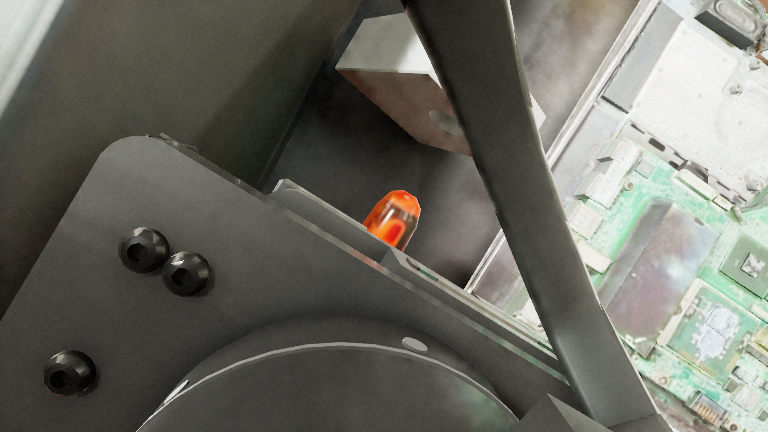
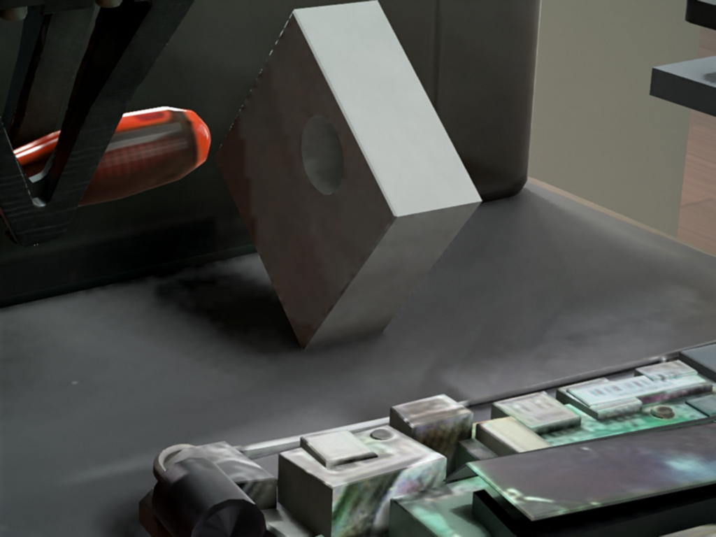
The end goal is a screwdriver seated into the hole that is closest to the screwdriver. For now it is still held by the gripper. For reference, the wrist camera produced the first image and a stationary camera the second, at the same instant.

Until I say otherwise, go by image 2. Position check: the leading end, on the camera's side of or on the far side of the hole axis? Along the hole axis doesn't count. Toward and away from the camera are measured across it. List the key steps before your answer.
Image 2: leading end at (205, 134), hole at (322, 155)
Image 1: leading end at (410, 194), hole at (450, 125)
Let g be the gap along the axis, d the offset away from image 2's camera, and s the offset downward in image 2
s ≈ -9.4 mm
In image 2 it looks 27.0 mm out along the axis: 0.86 g + 0.51 d + 0.01 s = 27.0
In image 1 it looks 0.1 mm across the axis (right is positive): -0.96 d + 0.29 s = 0.1
Solving: g = 33.3 mm, d = -2.9 mm
So: camera's side
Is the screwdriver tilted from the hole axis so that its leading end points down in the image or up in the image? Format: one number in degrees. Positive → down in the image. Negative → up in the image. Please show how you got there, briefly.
Leading end at (205, 134)
20 mm back along its center line: (129, 153)
If it were straight, that would be at (130, 145)
The difference has a component of 7.5 px down in the image
At about 4.27 px/mm, that's 7.5 / 4.27 = 1.8 mm
Its rear end leans asin(1.8 / 20) = 5° that way, so its leading end points up in the image
So: -5
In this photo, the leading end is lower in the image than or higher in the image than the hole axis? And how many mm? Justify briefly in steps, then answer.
Leading end at (205, 134), hole at (322, 155)
Gap along the axis ≈ 33.4 mm
Pushed straight in, it lands at (322, 117)
Its miss has a component of 37.4 px up in the image
Scale that way ≈ 3.99 px/mm
Offset = 37.4 / 3.99 = 9.4 mm
So: higher, 9.4 mm
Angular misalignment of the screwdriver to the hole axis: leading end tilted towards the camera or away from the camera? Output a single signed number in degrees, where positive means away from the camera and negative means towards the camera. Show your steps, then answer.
If it were straight, the screwdriver would be seen about 63° from end-on
It's seen about 66° from end-on
Its rear end leans 66 - 63 = 3° away from the camera, so its leading end points towards the camera
So: -3
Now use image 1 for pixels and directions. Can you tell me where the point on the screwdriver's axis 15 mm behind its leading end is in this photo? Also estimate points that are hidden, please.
(389, 227)
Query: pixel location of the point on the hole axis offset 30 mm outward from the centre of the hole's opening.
(412, 188)
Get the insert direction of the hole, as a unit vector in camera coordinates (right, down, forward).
[0.51, -0.86, 0.01]
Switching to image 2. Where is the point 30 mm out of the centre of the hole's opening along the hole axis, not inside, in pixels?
(217, 171)
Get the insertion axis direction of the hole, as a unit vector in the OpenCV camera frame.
[0.84, -0.17, 0.52]
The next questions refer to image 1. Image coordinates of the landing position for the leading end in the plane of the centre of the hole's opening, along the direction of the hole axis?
(454, 118)
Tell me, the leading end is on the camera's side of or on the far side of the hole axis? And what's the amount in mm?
camera's side, 9.8 mm
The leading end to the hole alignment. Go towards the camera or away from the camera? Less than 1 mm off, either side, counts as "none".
away
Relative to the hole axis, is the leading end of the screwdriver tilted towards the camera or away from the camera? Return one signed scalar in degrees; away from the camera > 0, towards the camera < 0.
-6
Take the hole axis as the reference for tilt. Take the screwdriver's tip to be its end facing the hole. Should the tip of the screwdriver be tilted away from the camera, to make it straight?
Yes
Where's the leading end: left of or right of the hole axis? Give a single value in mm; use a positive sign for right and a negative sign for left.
0.1
